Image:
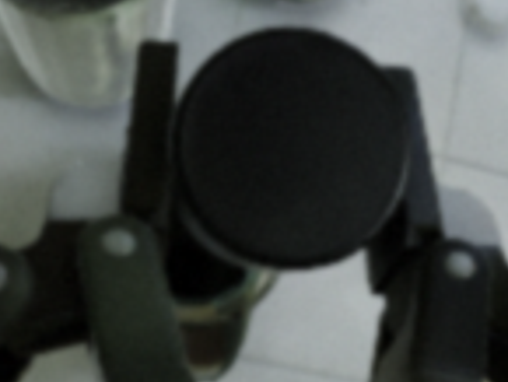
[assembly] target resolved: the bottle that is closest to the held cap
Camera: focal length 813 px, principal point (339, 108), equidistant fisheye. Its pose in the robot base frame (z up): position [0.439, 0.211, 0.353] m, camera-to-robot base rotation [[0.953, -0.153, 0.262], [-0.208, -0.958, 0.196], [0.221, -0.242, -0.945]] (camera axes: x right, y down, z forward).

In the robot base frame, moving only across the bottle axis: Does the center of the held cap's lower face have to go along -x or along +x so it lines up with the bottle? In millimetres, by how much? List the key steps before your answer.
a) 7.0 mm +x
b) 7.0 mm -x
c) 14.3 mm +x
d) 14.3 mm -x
Move right ≈ -12.6 mm, along [0.98, -0.21, 0.00]
Move down in the image ≈ 9.4 mm, along [-0.21, -0.98, 0.00]
x: -12.6 × 0.98 + 9.4 × -0.21 = -14.3 mm
So: d

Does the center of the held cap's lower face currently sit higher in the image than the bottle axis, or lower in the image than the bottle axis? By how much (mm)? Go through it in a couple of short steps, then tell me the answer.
Bottom at (278, 157), bottle at (196, 225)
Gap along the axis ≈ 29.5 mm
Pushed straight on, it lands at (257, 183)
Its miss has a component of 44.5 px up in the image
Scale that way ≈ 4.74 px/mm
Offset = 44.5 / 4.74 = 9.4 mm
So: Higher, 9.4 mm

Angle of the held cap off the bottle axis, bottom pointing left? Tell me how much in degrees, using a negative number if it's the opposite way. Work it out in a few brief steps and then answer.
Bottom at (278, 157)
10 mm back along its center line: (289, 150)
If it were straight, that would be at (287, 146)
The difference has a component of 2.4 px right
At about 6.02 px/mm, that's 2.4 / 6.02 = 0.4 mm
Its top leans asin(0.4 / 10) = 2° that way, so its bottom points left
So: 2

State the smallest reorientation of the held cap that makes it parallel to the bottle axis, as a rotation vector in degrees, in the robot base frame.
[-4, -2, 0]

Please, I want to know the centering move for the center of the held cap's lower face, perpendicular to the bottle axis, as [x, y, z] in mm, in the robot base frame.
[-14.3, -6.5, 0.0]
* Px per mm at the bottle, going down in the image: 4.8
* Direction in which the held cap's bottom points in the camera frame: [-0.26, 0.18, 0.95]
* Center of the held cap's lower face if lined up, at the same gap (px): (205, 207)
